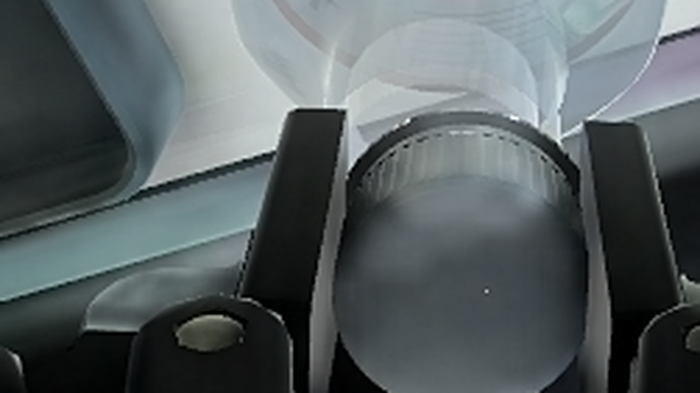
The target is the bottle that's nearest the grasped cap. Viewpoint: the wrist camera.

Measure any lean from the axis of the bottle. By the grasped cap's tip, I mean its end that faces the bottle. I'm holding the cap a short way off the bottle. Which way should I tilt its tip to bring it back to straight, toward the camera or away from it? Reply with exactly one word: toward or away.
toward
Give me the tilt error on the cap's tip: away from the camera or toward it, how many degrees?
Away from the camera, 13°
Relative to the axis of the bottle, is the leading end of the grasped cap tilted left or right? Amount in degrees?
0 degrees
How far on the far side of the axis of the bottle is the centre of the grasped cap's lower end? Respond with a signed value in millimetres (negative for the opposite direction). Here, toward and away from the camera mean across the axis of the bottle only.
2.2
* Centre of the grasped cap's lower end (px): (464, 226)
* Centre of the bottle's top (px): (438, 169)
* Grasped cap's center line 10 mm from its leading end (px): (464, 270)
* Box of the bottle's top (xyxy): [336, 84, 540, 250]
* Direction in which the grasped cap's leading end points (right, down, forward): [-0.03, -0.27, 0.96]
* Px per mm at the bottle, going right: 9.2
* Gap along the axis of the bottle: 6.9 mm
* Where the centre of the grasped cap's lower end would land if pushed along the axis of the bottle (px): (466, 187)
